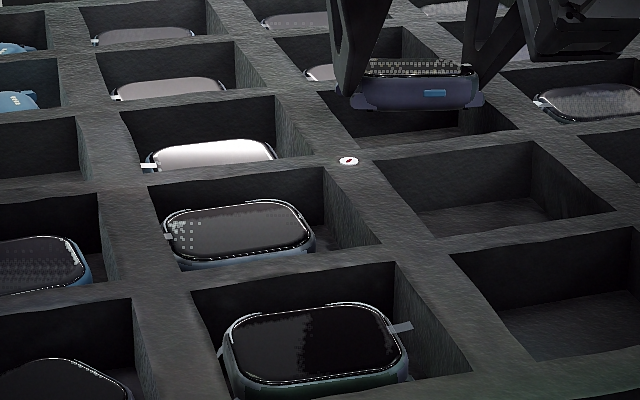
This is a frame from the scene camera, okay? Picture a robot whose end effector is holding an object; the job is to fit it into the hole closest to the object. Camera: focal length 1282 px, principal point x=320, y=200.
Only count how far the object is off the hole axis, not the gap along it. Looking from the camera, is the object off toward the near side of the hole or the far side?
Near side
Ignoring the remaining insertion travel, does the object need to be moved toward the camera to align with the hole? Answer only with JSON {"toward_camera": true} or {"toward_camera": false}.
{"toward_camera": false}
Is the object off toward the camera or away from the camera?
toward the camera
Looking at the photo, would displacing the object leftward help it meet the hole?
No
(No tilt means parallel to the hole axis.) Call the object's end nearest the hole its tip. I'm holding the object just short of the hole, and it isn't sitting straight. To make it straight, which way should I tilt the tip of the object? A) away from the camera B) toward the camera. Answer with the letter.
A
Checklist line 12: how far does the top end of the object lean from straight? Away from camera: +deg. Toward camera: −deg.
10°
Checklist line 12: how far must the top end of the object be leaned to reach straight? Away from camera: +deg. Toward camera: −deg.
-10°
